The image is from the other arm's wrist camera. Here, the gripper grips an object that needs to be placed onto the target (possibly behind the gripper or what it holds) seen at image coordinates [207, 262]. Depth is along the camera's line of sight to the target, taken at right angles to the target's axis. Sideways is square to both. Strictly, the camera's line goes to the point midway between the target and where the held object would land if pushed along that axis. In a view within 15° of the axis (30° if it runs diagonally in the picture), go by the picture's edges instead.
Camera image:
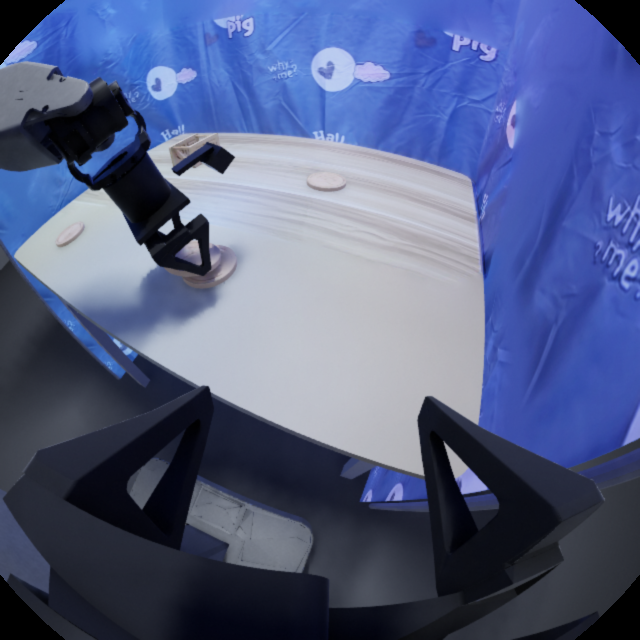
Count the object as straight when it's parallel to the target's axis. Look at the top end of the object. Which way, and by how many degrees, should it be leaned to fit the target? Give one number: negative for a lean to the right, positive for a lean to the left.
+14°
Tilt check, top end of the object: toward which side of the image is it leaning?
Right
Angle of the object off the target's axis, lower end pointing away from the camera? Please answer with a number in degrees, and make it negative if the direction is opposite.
-5
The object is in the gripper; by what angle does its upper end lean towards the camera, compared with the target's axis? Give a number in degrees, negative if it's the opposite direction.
-5
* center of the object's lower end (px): x=191, y=259
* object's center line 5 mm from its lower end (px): x=191, y=256
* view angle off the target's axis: 51°
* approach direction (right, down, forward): [-0.04, 0.60, 0.80]
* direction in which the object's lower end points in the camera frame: [-0.21, 0.72, 0.66]
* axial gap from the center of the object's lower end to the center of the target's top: 11.7 mm
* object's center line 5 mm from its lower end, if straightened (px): x=190, y=257
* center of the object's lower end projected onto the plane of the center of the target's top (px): x=194, y=266
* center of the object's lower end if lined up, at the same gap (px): x=205, y=256
